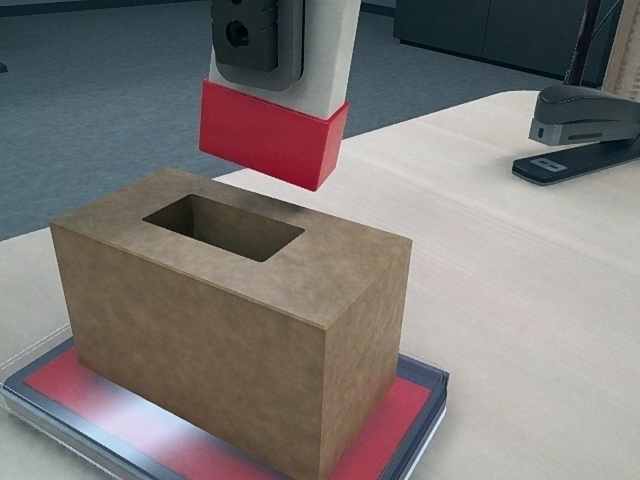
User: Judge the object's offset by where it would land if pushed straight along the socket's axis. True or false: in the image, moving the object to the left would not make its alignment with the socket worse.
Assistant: True
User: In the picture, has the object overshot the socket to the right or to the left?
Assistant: It has overshot to the right.
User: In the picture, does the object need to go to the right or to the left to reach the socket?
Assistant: It needs to go to the left.
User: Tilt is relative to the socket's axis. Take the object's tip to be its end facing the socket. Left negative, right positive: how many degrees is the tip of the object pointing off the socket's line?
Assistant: -7°
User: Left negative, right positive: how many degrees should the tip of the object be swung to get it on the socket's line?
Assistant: 7°
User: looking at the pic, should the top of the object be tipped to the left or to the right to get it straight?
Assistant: left
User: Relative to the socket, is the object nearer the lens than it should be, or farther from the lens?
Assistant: Farther
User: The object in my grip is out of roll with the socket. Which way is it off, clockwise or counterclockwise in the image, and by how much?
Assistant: Counterclockwise, by 10°.
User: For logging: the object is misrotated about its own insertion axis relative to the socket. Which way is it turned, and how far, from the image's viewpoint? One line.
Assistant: counterclockwise 10 degrees
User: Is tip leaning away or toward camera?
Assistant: away
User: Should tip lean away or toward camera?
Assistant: toward
